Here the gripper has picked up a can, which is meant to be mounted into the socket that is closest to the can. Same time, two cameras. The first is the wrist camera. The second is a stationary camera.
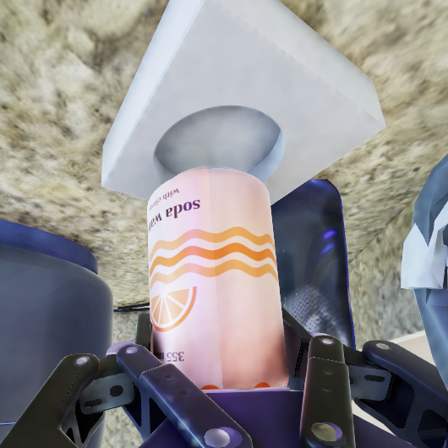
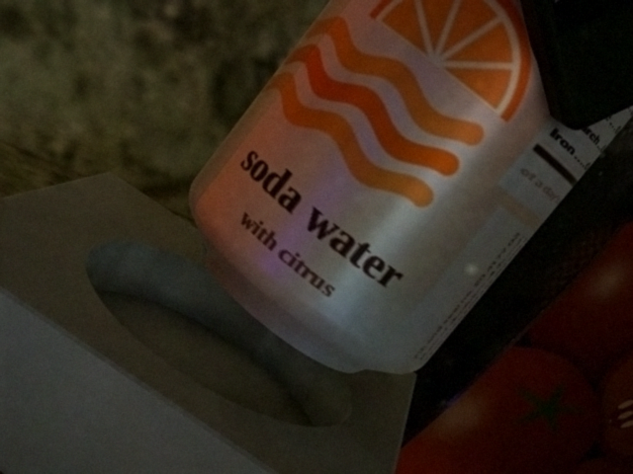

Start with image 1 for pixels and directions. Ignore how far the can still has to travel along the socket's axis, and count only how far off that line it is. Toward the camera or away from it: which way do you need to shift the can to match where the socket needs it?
Toward

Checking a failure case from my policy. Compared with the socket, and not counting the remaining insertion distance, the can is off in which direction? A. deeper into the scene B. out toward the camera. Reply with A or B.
A

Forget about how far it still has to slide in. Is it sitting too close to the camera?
No

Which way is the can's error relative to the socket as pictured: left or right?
Left

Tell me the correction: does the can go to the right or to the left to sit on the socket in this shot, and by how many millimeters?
To the right, 7 millimeters

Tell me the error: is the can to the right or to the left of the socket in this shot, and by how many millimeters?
To the left, 7 millimeters

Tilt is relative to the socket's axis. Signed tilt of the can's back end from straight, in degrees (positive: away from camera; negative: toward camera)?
+7°

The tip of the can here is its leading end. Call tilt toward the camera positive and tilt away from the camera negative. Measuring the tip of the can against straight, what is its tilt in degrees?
+7°
